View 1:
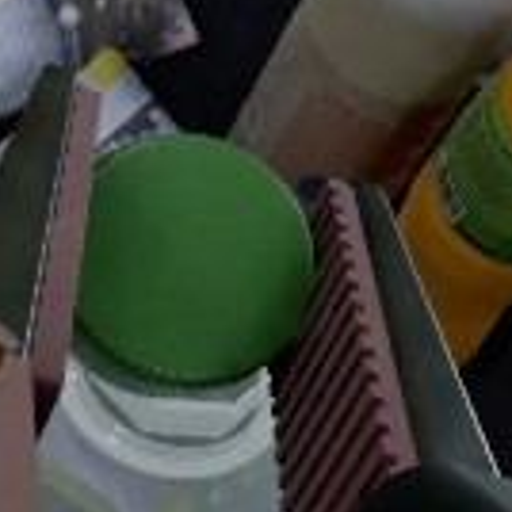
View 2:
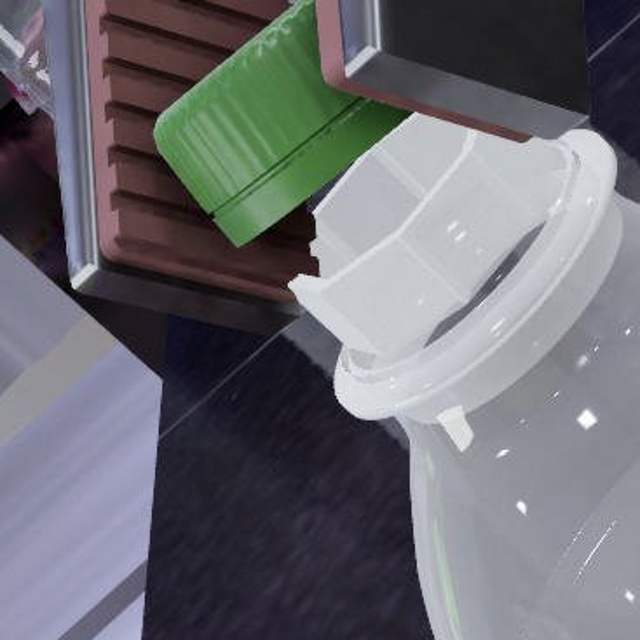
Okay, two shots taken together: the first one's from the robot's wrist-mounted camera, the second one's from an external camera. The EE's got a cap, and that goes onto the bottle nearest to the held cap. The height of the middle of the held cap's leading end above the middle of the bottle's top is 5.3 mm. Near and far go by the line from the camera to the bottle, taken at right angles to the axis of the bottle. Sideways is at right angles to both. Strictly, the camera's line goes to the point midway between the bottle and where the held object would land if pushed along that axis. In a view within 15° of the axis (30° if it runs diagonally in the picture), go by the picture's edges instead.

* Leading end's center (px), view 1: [163, 274]
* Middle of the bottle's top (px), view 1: [197, 325]
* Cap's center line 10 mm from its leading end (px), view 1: [188, 258]
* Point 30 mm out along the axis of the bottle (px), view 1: [276, 203]
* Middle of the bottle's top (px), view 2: [385, 187]
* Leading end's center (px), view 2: [377, 132]
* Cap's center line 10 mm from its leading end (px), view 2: [297, 33]
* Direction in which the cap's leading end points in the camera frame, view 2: [0.62, 0.76, 0.19]
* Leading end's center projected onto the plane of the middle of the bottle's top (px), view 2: [423, 177]
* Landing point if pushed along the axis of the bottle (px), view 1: [152, 294]
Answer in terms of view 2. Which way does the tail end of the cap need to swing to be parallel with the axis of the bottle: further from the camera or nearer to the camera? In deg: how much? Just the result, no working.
13.9° nearer
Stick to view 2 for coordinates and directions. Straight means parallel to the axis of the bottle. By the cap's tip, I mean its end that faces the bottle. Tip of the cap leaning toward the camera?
Yes
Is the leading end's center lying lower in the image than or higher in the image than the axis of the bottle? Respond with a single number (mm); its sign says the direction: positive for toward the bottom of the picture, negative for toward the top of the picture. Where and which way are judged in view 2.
-2.7
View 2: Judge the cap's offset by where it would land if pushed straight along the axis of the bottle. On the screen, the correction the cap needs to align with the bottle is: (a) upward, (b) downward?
(b) downward
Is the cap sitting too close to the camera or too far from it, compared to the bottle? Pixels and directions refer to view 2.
Too close
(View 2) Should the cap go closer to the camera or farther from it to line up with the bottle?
Farther
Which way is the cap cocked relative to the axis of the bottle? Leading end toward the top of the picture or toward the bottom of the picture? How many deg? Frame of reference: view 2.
6.9° down
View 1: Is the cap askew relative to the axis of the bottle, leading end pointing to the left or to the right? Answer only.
Left
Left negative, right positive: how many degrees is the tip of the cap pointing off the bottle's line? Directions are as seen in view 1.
-8.4°
